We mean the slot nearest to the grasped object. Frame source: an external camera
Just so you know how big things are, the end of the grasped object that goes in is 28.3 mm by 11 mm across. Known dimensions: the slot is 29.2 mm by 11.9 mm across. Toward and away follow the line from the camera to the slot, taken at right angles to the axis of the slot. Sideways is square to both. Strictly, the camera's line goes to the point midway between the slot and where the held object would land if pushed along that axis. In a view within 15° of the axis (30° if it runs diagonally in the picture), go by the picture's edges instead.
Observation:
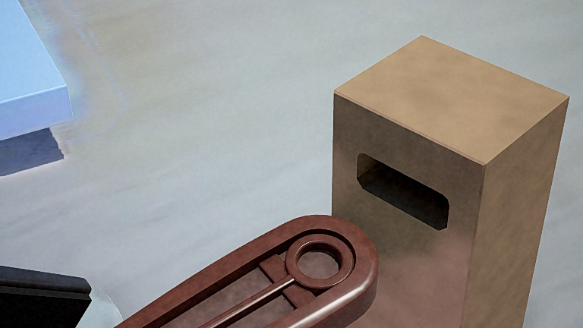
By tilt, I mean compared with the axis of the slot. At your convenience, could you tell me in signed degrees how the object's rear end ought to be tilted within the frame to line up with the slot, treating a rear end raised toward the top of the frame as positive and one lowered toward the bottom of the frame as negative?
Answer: -7°
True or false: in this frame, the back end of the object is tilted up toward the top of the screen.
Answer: True
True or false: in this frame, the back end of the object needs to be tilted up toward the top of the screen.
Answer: False
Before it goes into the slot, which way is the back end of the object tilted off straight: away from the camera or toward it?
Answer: The back end is tilted 10° away from the camera.
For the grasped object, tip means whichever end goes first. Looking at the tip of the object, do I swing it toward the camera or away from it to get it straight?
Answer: Away
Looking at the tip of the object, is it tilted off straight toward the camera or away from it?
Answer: Toward
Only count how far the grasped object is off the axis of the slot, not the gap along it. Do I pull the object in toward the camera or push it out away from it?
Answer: Push it out away from the camera, 2.6 mm.
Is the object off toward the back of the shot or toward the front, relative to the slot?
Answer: Toward the front
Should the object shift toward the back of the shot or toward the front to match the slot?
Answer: Toward the back
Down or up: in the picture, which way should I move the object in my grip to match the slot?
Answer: up
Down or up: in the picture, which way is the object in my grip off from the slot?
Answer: down
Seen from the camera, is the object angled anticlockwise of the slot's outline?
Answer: No
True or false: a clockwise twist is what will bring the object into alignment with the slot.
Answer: False
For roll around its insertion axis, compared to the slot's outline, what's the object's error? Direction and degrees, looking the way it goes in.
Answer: Clockwise 7°
